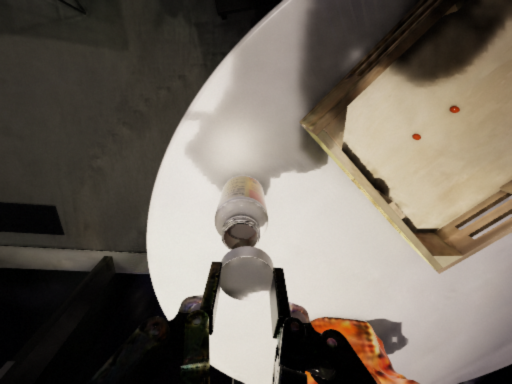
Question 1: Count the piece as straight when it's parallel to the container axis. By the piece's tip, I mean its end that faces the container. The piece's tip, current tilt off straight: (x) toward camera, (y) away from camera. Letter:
y
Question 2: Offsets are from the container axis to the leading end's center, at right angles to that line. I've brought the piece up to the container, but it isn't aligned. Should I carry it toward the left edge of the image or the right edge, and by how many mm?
The left edge, 5.7 mm
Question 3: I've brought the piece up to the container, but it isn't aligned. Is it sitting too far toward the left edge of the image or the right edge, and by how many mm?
The right edge, 5.7 mm
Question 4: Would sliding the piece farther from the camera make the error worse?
No
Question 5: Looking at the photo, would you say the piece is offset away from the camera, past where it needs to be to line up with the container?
No
